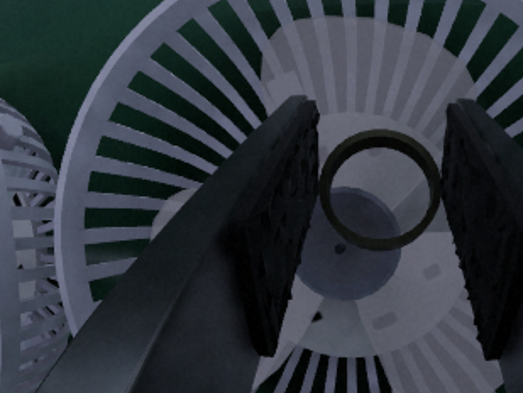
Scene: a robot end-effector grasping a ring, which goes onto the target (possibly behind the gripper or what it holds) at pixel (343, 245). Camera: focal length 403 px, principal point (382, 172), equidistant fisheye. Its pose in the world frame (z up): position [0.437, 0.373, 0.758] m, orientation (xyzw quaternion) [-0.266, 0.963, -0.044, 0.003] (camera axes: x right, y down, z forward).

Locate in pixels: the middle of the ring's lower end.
(380, 194)
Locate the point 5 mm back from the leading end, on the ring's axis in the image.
(380, 188)
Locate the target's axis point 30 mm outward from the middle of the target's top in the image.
(330, 260)
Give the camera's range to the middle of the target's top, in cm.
10.4 cm
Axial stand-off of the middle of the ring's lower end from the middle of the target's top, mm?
Hard to tell from nearly end-on: about 0 to 12 mm. A look from the side would help.
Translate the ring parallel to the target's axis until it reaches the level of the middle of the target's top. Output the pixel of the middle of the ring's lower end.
(379, 194)
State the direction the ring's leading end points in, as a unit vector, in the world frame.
[-0.12, 0.20, -0.97]
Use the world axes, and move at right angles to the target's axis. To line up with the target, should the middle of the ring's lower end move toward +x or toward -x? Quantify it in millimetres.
1.4 mm +x
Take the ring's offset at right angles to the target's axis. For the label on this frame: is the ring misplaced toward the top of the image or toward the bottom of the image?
Top
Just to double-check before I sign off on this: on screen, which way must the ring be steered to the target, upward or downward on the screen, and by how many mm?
Downward, 13.0 mm
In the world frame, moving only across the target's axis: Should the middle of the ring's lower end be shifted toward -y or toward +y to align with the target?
+y
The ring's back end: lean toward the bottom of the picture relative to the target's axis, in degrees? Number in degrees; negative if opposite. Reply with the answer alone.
-13
